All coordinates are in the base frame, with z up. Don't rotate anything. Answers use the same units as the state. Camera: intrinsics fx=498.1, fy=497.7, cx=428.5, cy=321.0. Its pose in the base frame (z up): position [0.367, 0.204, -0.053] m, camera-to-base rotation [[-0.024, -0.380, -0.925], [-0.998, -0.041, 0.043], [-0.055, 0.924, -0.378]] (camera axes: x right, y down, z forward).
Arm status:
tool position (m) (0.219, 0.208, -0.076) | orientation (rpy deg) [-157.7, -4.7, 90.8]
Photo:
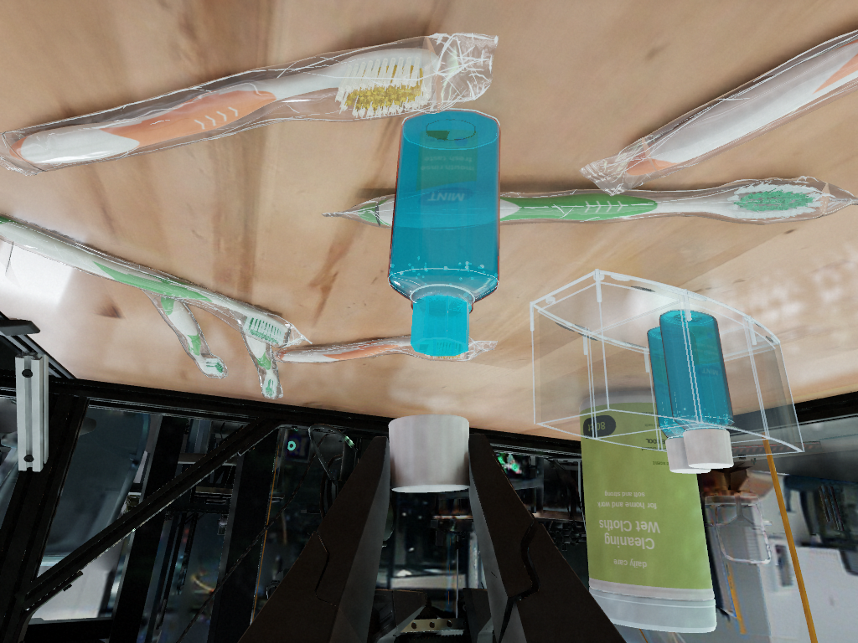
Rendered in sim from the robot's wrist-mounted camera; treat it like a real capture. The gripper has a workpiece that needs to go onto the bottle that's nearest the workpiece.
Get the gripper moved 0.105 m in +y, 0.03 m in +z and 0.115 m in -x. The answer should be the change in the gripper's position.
(-0.115, 0.105, 0.030)
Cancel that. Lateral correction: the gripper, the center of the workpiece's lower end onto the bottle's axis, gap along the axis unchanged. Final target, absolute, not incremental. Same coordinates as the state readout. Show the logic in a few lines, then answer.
Now at (0.219, 0.208, -0.076)
Move by (0.000, -0.002, 0.000)
x: 0.219 + 0.000 = 0.219
y: 0.208 - 0.002 = 0.206
z: -0.076 + 0.000 = -0.076
Answer: (0.219, 0.206, -0.076)
